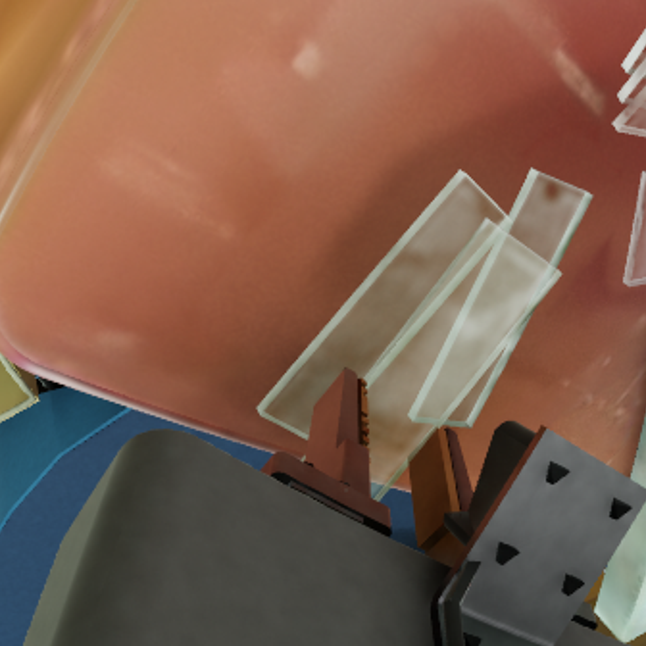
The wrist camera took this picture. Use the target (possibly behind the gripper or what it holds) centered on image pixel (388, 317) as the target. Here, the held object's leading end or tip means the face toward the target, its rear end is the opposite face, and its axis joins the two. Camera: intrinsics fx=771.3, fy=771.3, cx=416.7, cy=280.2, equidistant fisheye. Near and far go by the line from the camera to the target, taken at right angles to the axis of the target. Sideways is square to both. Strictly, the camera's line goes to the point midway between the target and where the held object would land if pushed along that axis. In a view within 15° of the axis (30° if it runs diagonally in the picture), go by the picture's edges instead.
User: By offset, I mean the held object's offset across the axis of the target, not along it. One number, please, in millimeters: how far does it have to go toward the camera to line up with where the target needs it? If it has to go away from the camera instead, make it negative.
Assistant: +7 mm

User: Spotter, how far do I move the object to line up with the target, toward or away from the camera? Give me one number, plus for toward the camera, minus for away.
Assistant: +7 mm

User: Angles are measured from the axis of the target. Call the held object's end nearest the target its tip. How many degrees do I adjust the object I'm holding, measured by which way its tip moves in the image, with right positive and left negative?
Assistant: -9°

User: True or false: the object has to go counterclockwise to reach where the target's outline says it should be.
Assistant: False.

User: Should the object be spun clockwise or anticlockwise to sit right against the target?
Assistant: clockwise

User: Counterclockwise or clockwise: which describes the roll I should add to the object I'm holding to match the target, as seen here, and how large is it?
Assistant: Clockwise, 7°.

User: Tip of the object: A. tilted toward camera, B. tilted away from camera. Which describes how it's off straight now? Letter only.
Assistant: B

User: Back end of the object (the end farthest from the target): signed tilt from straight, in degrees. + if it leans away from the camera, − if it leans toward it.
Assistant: -18°

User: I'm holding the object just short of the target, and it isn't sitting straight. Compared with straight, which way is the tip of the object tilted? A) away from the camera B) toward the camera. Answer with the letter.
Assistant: A
